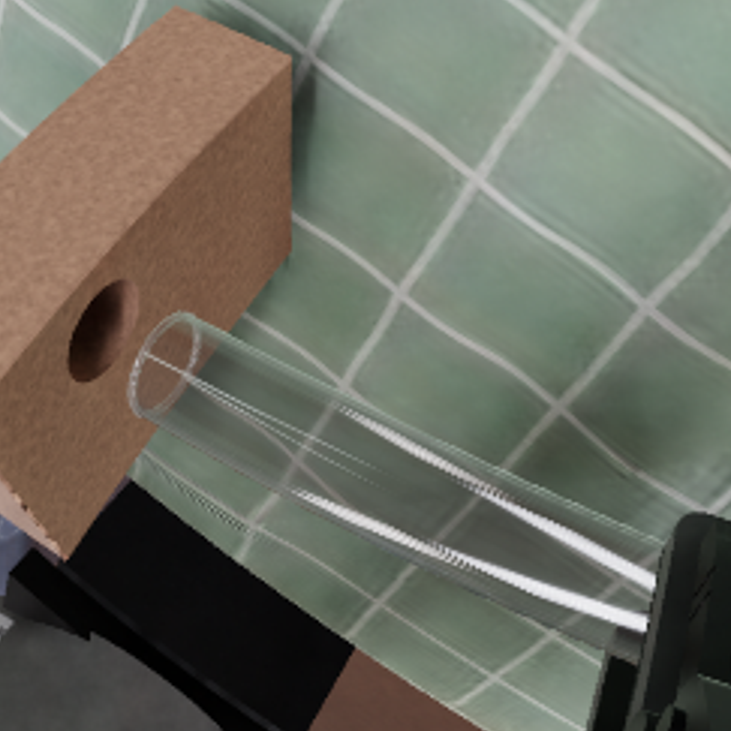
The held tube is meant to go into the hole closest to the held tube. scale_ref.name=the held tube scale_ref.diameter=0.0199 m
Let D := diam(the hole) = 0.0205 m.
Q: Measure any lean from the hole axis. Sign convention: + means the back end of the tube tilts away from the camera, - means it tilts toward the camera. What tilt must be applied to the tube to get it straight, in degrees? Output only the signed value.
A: +4
